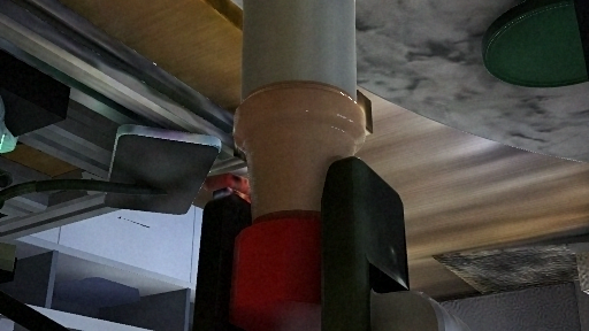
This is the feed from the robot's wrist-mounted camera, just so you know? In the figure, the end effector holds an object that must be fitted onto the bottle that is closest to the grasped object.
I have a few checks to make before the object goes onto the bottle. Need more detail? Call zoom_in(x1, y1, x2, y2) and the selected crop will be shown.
zoom_in(210, 161, 380, 331)
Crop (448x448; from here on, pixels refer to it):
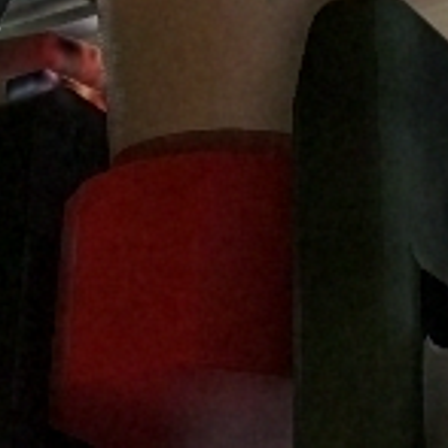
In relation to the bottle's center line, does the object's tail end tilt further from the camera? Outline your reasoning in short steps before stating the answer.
If it were straight, the object would be seen about 73° from end-on
It's seen about 66° from end-on
Its tail end leans 73 - 66 = 7° nearer to the camera, so its leading end points further from the camera
So: no
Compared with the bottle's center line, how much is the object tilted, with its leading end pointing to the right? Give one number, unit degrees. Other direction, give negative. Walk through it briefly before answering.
Leading end at (228, 222)
10 mm back along its center line: (224, 353)
If it were straight, that would be at (227, 358)
The difference has a component of 2.7 px to the left
At about 14.23 px/mm, that's 2.7 / 14.23 = 0.2 mm
Its tail end leans asin(0.2 / 10) = 1° that way, so its leading end points to the right
So: +1
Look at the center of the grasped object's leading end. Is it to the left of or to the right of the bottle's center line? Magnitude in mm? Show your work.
Leading end at (228, 222), bottle at (234, 170)
Gap along the axis ≈ 2.7 mm
Pushed straight on, it lands at (228, 187)
Its miss has a component of 5.4 px to the left
Scale that way ≈ 13.84 px/mm
Offset = 5.4 / 13.84 = 0.4 mm
So: 0.4 mm left
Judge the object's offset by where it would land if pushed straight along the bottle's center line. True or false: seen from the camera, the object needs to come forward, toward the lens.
True
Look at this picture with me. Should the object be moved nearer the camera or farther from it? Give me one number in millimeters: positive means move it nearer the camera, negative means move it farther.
+3.9 mm
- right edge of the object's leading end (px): (393, 226)
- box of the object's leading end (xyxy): [64, 152, 391, 283]
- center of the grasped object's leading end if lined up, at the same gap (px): (233, 206)
